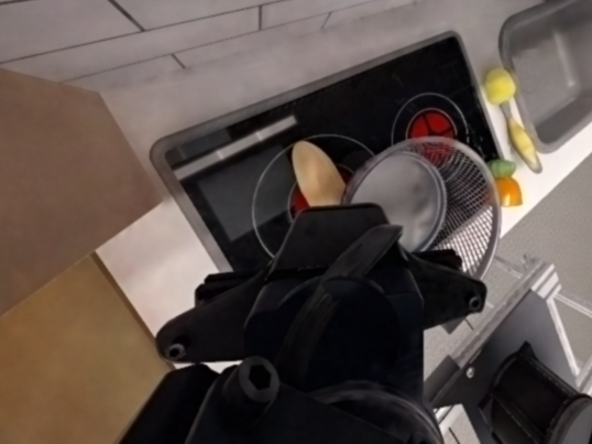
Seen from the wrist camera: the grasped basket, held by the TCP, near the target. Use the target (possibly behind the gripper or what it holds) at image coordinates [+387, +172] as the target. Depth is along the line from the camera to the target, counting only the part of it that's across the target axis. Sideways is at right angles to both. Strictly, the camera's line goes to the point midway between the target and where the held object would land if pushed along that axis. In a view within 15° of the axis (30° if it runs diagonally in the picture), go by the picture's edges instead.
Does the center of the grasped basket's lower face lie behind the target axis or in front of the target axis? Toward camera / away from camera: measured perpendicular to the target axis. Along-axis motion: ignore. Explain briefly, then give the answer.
Leading end at (395, 205), target at (387, 172)
Gap along the axis ≈ 38.8 mm
Pushed straight on, it lands at (374, 195)
Its miss has a component of 3.8 px toward the viewer
Scale that way ≈ 1.01 px/mm
Offset = 3.8 / 1.01 = 3.8 mm
Answer: In front

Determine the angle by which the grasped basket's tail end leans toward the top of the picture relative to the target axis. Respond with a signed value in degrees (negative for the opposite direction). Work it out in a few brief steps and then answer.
Leading end at (395, 205)
50 mm back along its center line: (429, 231)
If it were straight, that would be at (434, 226)
The difference has a component of 6.8 px toward the bottom of the picture
At about 1.8 px/mm, that's 6.8 / 1.8 = 3.8 mm
Its tail end leans asin(3.8 / 50) = 4° that way, so its leading end points toward the top of the picture
Answer: -4

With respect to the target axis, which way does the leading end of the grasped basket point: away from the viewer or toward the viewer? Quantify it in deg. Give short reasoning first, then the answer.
If it were straight, the grasped basket would be seen about 31° from end-on
It's seen about 30° from end-on
Its tail end leans 31 - 30 = 1° toward the viewer, so its leading end points away from the viewer
Answer: Away, 1°

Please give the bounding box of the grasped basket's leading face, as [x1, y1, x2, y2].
[338, 149, 442, 262]

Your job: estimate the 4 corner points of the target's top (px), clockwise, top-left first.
(159, 150), (456, 34), (510, 184), (291, 368)

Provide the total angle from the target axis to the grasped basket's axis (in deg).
5°
